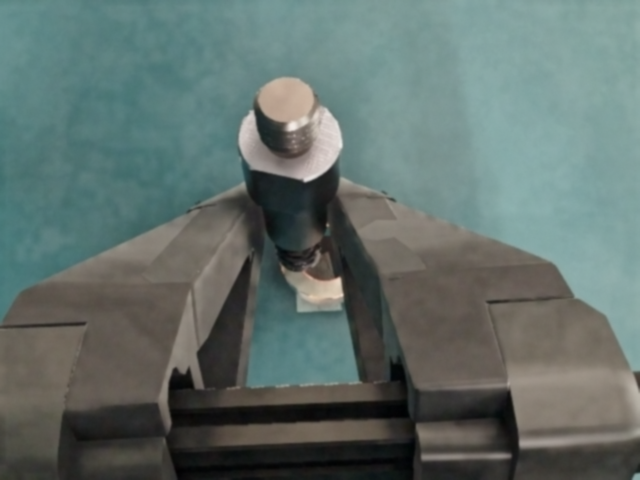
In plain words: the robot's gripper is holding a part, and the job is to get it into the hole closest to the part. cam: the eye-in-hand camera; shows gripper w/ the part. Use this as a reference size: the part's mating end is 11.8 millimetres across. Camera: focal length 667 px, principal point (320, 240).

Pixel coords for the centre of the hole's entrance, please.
(325, 253)
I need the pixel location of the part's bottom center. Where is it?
(299, 254)
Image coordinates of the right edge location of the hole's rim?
(354, 252)
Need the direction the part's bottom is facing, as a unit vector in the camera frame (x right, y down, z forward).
[0.00, 0.42, 0.91]
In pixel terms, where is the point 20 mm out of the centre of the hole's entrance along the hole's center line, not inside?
(322, 232)
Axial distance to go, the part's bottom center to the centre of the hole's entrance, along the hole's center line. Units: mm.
Hard to tell when looking along the axis: about 1 to 20 mm. A look from the side would settle it.
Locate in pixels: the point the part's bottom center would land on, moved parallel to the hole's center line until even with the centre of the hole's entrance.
(300, 257)
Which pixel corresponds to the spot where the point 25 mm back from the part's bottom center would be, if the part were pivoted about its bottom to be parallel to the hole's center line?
(291, 227)
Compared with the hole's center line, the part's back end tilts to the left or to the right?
right
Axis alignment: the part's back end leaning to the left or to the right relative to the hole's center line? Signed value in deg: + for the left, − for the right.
-2
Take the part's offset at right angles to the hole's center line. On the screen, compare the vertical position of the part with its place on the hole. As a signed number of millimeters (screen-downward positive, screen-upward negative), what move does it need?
-1.1 mm
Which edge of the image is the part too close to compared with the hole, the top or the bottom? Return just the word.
bottom
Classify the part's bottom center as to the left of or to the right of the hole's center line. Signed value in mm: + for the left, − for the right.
6.8
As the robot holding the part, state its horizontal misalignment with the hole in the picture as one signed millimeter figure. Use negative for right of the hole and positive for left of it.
+6.8 mm
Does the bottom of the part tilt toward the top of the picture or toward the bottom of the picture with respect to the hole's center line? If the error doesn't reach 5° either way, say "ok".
down
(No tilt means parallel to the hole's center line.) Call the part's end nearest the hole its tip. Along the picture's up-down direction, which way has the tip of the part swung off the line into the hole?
Downward
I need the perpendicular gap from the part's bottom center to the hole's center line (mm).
6.9
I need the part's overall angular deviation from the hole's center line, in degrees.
10
